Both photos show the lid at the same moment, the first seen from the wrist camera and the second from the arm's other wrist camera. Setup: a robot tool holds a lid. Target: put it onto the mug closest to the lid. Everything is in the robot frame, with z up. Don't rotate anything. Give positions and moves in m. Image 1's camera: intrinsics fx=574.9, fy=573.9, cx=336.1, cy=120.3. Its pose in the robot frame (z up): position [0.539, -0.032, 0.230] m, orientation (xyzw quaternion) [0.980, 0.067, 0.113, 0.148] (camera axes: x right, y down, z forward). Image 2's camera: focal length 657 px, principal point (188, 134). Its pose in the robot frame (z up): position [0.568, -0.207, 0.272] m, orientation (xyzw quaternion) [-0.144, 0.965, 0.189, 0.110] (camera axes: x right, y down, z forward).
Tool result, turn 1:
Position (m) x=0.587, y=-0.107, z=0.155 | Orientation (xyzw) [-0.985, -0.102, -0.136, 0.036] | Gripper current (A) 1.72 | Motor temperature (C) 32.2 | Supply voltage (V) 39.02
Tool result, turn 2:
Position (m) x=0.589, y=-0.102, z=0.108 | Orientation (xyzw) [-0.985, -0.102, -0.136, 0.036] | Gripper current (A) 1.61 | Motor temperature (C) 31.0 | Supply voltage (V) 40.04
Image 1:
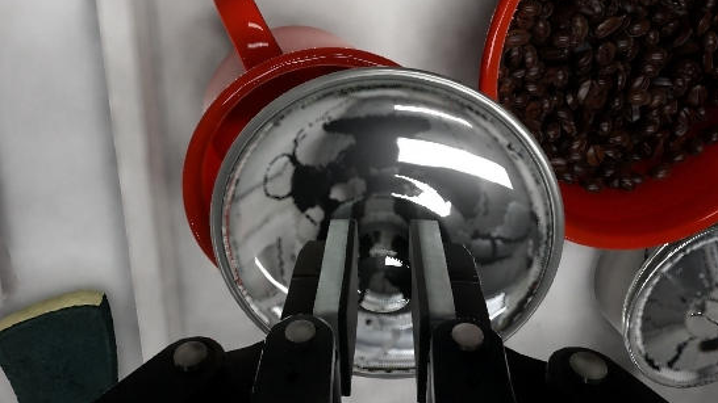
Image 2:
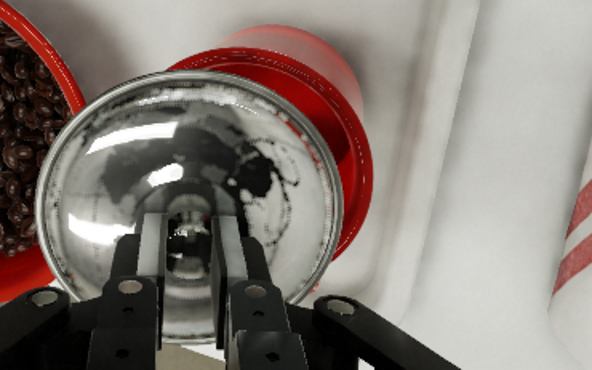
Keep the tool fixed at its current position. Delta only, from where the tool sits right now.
x=0.000, y=0.000, z=0.000

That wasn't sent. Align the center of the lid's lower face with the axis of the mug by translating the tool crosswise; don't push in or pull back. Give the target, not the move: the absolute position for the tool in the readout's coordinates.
x=0.580, y=-0.103, z=0.108
